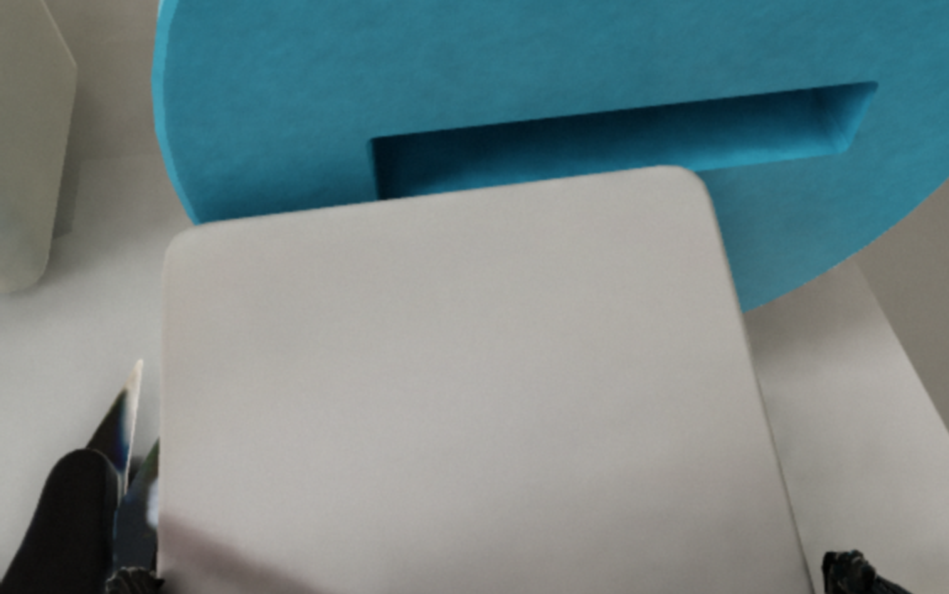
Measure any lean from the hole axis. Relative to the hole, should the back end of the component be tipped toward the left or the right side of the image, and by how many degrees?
Toward the right side, 4 degrees
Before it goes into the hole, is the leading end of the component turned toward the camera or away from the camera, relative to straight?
toward
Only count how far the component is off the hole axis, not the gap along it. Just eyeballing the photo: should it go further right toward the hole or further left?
It should go further right.
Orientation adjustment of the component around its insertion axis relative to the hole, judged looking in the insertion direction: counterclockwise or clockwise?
clockwise
